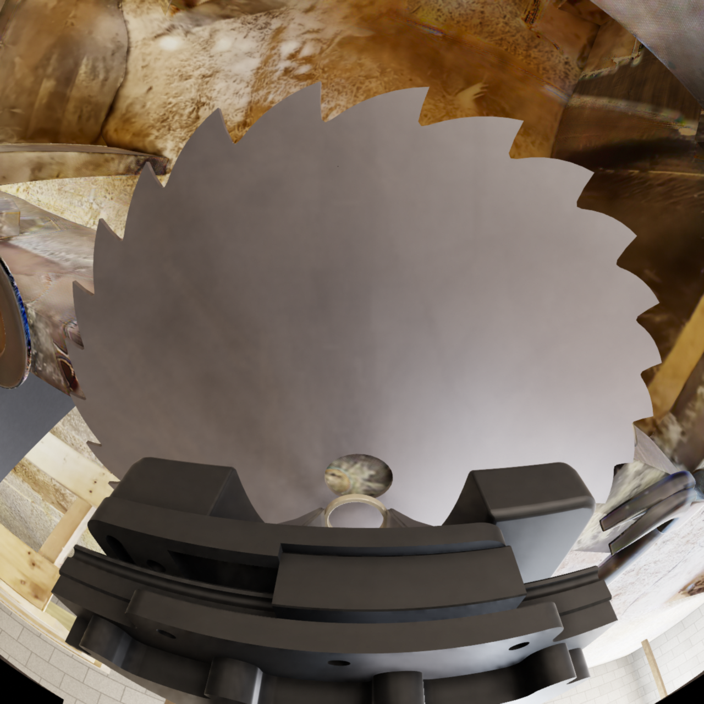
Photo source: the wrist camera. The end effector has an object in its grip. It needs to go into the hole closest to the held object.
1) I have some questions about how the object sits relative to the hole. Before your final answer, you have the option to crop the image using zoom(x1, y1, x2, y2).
zoom(280, 440, 420, 580)
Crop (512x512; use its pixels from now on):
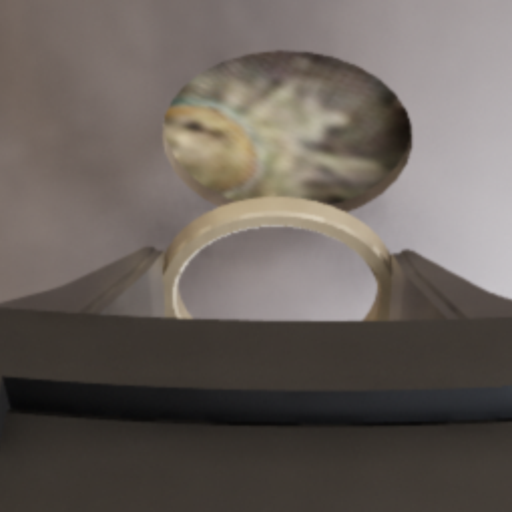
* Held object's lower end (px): [277, 284]
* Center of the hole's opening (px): [287, 142]
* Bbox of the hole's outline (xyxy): [162, 51, 412, 221]
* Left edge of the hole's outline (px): [161, 136]
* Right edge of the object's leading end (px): [396, 286]
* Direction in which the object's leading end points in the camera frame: [0.02, -0.27, 0.96]
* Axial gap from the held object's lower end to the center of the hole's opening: 7.1 mm
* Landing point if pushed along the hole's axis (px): [279, 243]

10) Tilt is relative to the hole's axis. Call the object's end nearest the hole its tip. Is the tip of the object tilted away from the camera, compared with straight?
Yes

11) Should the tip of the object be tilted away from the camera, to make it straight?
No

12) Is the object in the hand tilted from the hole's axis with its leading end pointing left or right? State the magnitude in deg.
Left, 1°

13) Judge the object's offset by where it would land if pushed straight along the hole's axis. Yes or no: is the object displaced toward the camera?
No

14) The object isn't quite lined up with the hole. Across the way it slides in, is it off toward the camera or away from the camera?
away
